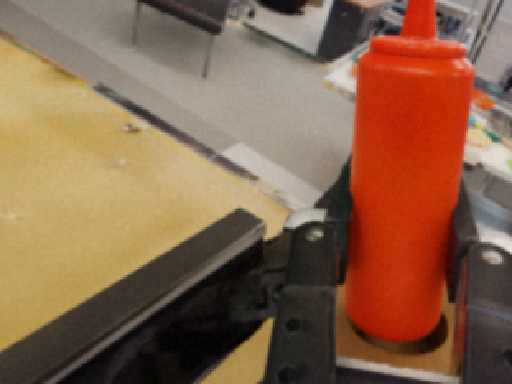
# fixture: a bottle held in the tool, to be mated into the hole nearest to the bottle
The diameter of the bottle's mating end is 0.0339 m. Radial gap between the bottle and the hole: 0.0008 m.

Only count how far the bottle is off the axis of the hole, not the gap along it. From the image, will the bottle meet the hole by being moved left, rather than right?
No
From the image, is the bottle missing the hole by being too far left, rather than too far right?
Yes
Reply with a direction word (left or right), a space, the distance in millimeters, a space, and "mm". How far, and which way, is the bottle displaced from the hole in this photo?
left 2 mm
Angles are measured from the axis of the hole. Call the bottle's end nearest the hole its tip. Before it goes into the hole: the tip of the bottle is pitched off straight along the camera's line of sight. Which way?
Away from the lens
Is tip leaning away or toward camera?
away
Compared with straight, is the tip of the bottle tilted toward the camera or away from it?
The tip is tilted 9° away from the camera.
